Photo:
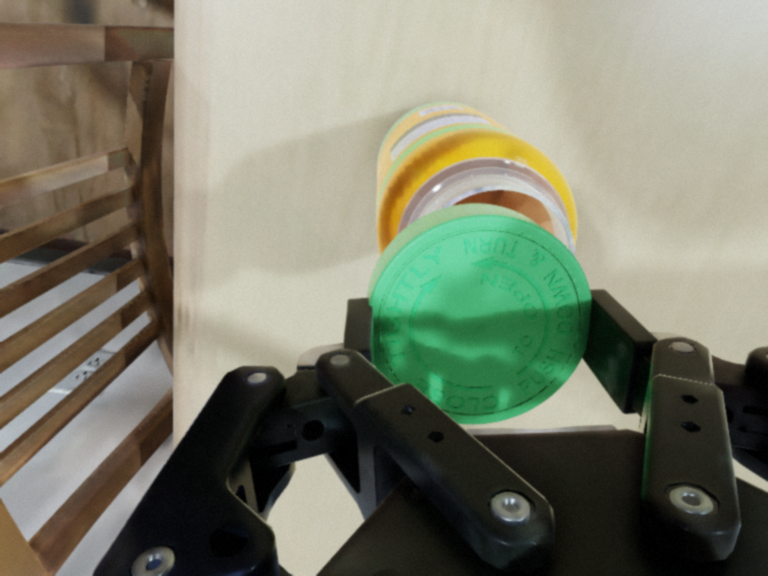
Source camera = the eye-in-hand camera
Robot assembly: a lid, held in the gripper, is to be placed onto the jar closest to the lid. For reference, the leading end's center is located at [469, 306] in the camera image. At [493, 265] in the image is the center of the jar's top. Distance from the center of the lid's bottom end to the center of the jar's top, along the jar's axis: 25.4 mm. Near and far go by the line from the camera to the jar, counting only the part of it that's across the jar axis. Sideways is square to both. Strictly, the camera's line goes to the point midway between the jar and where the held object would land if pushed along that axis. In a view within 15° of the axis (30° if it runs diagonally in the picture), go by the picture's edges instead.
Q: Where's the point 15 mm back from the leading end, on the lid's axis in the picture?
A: [477, 323]
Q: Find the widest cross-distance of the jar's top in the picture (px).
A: 164 px
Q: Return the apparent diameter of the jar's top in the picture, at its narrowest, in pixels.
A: 146 px
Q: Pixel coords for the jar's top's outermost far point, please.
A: [518, 330]
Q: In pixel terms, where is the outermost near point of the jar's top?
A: [465, 192]
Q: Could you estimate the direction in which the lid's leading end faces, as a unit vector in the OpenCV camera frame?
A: [-0.02, -0.32, 0.95]
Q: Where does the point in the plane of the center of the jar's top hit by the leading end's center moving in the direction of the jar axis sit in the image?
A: [459, 275]
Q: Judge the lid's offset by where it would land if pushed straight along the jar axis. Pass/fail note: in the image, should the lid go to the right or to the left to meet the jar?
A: To the right
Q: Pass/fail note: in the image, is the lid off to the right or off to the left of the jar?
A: Off to the left
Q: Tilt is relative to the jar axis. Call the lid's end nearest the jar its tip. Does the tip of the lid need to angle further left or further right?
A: Further right
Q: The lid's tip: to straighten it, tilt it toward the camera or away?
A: Toward, by 6°.
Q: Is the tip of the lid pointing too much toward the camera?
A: No
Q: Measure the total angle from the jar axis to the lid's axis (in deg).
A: 7 degrees
